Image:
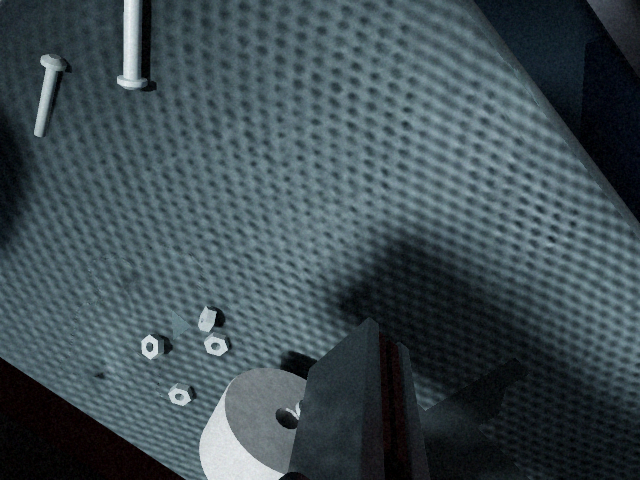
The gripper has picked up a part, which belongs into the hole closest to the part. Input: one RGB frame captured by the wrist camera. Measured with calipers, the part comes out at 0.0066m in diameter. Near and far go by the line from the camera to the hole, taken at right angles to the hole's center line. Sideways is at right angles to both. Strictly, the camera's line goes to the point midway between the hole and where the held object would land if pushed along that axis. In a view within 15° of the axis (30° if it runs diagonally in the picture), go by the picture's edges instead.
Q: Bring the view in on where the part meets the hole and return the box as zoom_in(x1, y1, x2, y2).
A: zoom_in(240, 380, 340, 480)
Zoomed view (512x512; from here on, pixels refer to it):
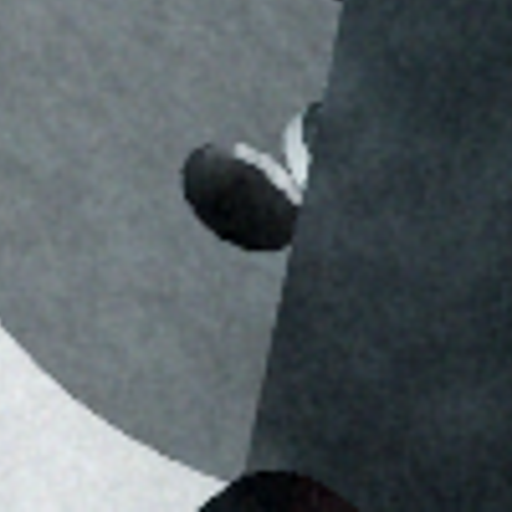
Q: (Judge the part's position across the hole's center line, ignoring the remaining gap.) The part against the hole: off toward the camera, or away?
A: toward the camera
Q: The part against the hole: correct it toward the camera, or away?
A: away
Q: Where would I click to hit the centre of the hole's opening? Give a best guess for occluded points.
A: (243, 196)
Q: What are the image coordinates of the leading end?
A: (314, 177)
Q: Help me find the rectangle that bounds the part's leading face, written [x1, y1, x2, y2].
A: [270, 124, 357, 230]
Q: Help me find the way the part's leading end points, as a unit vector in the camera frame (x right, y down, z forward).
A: [-0.67, 0.63, 0.39]
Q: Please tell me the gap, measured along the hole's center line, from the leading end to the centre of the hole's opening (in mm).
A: 7.6 mm
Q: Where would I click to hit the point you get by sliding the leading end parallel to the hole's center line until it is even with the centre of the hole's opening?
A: (257, 265)
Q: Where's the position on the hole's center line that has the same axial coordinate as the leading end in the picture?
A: (299, 109)
